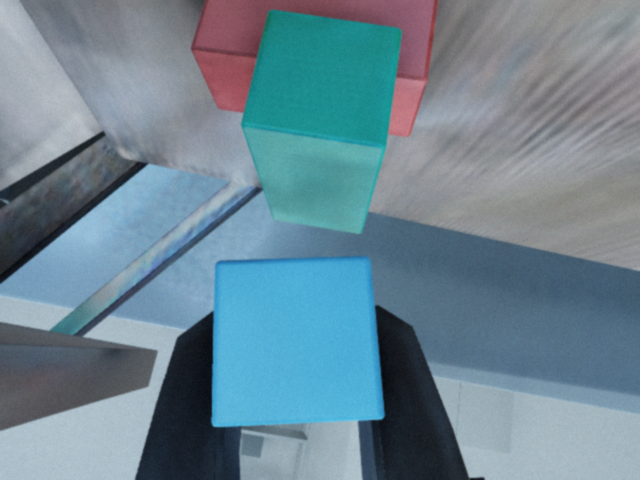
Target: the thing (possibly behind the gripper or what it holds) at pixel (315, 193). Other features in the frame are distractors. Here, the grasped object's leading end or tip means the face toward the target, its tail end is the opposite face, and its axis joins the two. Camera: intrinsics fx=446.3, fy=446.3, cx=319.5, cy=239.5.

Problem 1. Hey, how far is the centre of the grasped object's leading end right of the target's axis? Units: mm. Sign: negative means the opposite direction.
-0.2
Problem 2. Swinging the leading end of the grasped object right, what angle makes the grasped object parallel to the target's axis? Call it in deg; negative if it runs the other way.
+12
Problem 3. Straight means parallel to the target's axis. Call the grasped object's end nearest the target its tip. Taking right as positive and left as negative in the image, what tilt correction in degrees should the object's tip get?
12°
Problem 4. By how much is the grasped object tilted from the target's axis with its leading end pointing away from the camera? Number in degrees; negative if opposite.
+2
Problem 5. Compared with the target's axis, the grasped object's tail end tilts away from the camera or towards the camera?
towards
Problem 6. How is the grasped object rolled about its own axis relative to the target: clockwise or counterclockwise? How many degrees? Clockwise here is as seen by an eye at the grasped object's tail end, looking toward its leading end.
2° clockwise
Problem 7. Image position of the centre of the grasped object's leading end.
[295, 288]
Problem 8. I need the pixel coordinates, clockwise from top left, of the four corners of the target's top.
[237, 122], [389, 146], [362, 236], [271, 220]
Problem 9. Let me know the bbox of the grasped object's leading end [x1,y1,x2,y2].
[213, 254, 371, 309]
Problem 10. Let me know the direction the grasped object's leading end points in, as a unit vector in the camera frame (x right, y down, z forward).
[-0.04, -0.95, 0.30]
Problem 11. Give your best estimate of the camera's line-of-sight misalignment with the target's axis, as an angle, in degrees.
69
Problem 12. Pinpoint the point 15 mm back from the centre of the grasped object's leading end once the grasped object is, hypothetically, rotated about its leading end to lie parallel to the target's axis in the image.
[283, 351]
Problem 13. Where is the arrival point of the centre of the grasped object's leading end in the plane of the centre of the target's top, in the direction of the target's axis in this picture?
[314, 192]
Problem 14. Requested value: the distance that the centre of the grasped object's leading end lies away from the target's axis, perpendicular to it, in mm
0.3
